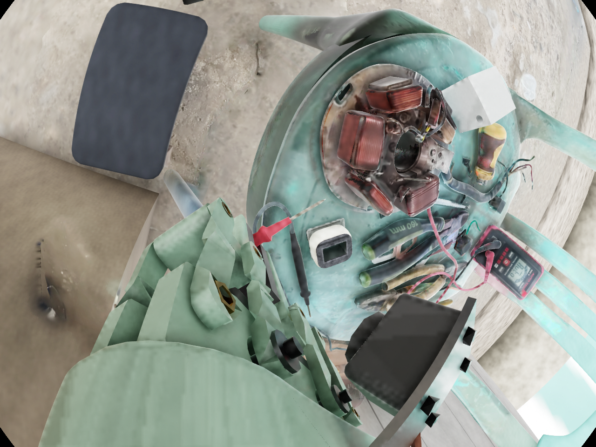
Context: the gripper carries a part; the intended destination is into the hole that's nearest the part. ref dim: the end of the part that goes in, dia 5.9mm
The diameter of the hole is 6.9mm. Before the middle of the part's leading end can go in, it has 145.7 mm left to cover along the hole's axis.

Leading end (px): [326, 198]
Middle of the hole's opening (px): [479, 119]
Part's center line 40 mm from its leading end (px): [266, 233]
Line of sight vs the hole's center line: 41°
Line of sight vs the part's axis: 82°
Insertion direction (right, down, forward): [0.86, -0.51, 0.02]
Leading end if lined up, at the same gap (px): [331, 208]
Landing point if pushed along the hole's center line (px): [477, 110]
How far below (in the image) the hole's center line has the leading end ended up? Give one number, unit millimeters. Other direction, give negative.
-6.6
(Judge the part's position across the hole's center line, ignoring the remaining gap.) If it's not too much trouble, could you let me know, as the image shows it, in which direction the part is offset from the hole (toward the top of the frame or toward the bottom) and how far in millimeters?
Toward the top of the frame, 6.6 mm
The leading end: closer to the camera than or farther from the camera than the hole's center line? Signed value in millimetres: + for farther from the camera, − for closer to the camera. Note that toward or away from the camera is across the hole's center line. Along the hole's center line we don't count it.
-3.4
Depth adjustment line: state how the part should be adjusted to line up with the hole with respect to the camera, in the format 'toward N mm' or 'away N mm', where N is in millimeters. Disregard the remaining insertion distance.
away 3.4 mm
